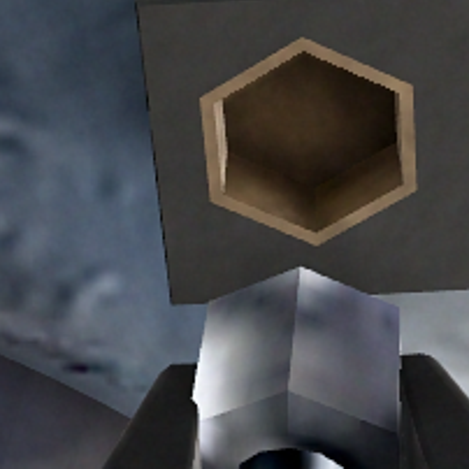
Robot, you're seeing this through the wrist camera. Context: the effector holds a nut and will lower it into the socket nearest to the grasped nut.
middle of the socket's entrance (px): (309, 144)
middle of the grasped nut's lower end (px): (306, 340)
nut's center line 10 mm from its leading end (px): (296, 454)
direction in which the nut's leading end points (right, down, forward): [0.09, -0.55, 0.83]
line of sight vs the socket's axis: 31°
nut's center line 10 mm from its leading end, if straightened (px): (307, 432)
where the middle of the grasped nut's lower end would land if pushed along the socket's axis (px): (304, 222)
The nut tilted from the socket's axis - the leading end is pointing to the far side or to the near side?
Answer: near side
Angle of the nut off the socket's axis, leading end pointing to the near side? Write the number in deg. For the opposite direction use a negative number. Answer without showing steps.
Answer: 13
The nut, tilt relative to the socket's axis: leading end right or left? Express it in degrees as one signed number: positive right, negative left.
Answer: 5
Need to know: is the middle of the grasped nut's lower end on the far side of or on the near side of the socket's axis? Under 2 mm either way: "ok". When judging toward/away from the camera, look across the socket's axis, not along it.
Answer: far side
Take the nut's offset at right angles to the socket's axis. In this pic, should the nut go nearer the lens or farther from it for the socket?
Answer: Nearer
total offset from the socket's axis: 8 mm
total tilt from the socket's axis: 14°
